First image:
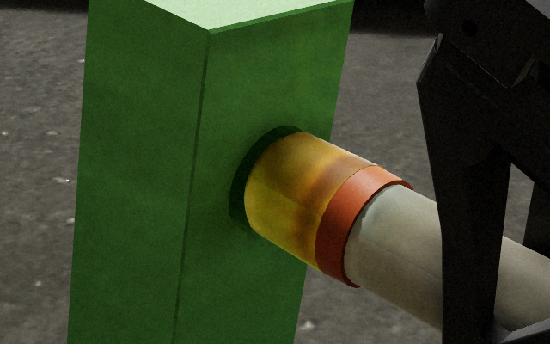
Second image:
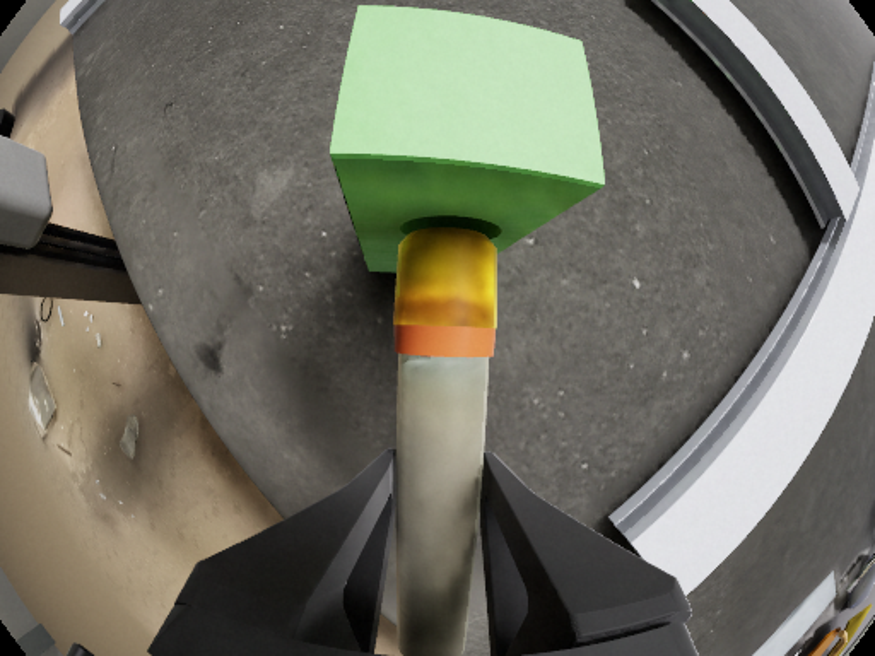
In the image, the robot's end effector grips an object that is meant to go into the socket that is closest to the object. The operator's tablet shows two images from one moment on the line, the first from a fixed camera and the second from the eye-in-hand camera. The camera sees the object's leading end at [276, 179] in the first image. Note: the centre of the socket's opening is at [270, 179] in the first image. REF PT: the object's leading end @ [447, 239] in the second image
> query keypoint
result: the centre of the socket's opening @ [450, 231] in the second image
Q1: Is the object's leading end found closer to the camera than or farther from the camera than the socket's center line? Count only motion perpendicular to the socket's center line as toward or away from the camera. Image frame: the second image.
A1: Closer

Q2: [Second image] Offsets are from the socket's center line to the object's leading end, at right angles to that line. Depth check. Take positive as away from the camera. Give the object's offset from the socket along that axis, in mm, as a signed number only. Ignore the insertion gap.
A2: -1.9

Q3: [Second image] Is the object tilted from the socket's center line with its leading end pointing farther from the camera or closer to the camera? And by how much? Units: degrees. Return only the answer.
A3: Farther, 1°

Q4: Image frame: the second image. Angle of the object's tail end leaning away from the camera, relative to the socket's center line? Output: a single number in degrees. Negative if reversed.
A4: -1

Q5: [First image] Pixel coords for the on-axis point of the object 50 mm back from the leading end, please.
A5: [437, 266]

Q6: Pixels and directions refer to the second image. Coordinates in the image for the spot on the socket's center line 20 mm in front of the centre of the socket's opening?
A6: [448, 298]

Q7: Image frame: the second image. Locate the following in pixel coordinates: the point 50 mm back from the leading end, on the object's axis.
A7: [441, 412]

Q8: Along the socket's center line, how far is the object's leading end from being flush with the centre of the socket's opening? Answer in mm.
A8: 2.9 mm

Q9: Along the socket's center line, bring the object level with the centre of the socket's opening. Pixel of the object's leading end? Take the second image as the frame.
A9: [448, 229]

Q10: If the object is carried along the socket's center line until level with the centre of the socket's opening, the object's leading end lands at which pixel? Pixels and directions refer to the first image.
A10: [268, 174]
